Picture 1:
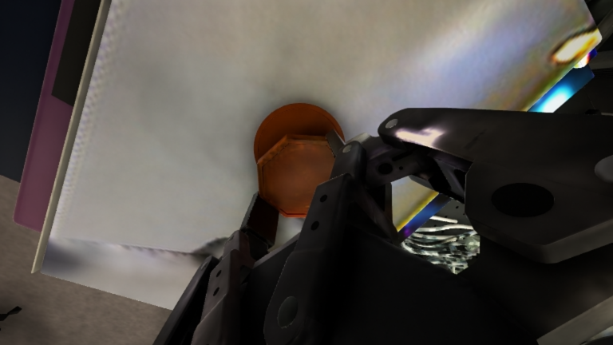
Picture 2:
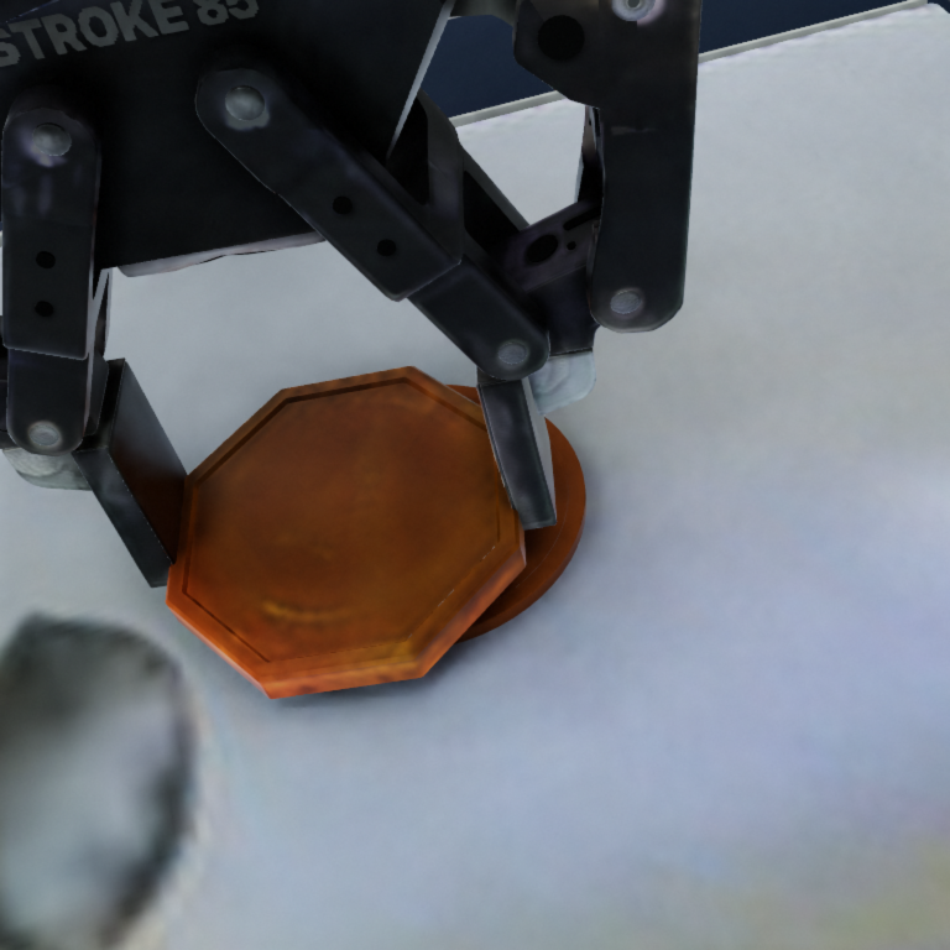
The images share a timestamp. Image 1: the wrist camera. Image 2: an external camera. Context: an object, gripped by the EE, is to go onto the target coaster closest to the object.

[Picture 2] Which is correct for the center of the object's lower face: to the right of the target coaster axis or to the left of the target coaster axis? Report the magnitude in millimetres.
left, 12.2 mm

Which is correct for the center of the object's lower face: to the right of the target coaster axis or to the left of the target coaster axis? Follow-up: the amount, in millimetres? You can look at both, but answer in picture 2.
left, 12.2 mm

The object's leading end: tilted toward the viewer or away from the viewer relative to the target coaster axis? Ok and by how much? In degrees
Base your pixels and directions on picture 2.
away, 5°

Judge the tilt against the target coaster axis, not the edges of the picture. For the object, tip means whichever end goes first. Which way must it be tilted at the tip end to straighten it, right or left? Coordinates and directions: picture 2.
left

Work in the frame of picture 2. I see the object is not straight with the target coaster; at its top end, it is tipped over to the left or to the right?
It is tipped to the left.

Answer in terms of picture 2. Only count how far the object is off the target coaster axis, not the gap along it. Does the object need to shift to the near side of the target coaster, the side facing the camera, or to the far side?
far

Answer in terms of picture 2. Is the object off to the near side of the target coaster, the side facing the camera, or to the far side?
near
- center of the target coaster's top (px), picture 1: [300, 152]
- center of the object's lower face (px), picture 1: [304, 178]
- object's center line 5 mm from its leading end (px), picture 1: [304, 181]
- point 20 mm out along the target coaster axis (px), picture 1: [301, 161]
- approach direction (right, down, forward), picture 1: [-0.07, -0.39, 0.92]
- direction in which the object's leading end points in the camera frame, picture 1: [-0.08, -0.50, 0.86]
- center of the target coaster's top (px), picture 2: [411, 501]
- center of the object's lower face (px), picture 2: [351, 534]
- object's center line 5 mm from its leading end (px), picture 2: [344, 518]
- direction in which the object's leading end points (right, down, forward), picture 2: [0.20, 0.60, 0.78]
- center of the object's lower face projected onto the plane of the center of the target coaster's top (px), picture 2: [360, 563]
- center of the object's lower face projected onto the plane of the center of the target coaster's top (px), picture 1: [303, 173]
